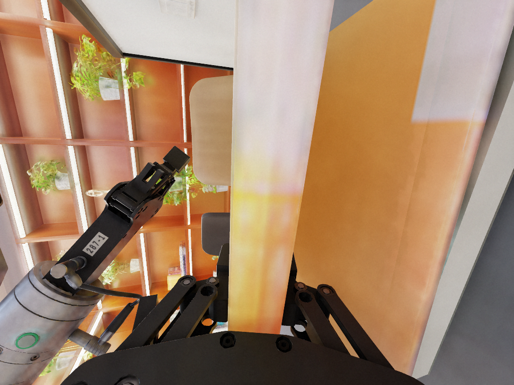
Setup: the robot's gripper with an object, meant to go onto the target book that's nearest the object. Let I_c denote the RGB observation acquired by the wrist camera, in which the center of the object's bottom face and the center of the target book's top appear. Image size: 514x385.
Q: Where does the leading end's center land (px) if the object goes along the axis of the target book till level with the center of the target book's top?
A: x=325, y=204
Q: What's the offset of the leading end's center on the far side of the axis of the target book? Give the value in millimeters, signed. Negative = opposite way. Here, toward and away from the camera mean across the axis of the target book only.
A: 2
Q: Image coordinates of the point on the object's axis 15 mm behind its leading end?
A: x=251, y=206
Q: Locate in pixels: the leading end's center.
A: x=273, y=208
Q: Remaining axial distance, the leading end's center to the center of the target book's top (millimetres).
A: 41 mm
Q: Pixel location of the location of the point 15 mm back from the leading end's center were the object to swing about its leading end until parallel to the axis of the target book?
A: x=252, y=209
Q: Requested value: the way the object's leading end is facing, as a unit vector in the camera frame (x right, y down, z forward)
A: [1.00, 0.07, 0.01]
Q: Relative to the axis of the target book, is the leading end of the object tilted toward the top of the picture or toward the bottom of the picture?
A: Down
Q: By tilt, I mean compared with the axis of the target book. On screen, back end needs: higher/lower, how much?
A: Lower, 7°
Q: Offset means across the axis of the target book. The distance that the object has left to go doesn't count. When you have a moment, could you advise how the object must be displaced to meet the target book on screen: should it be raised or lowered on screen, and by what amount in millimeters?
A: Raised, 7 mm
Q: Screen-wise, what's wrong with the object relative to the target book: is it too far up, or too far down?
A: It's too far down on the screen.
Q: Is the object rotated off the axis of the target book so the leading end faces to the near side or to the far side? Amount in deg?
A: 16° to the near side
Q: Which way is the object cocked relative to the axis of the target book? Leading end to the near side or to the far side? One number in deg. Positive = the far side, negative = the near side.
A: -16
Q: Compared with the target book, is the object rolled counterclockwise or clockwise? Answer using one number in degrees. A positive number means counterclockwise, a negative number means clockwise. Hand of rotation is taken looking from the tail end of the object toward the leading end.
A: -8
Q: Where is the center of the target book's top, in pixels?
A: x=326, y=194
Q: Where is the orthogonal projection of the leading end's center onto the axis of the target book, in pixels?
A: x=273, y=197
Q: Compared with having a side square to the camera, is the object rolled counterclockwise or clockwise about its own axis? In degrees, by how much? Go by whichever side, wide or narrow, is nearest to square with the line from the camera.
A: 26° clockwise
